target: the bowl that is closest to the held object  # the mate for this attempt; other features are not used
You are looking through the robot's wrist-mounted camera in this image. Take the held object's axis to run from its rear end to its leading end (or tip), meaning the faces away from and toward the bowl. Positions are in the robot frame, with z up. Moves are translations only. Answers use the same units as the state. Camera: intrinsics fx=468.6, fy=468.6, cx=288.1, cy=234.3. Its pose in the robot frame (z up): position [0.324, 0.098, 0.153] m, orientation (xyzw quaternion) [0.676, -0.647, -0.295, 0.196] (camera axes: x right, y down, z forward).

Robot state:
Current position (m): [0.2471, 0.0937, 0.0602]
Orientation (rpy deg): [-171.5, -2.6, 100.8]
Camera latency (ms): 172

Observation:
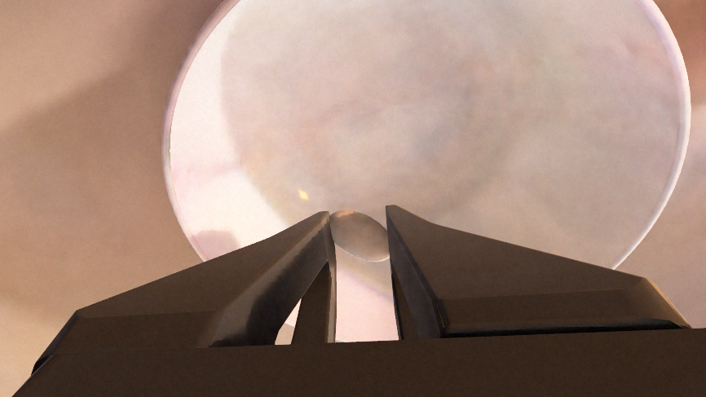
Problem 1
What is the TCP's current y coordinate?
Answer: 0.0937 m

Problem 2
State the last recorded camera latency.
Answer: 172 ms
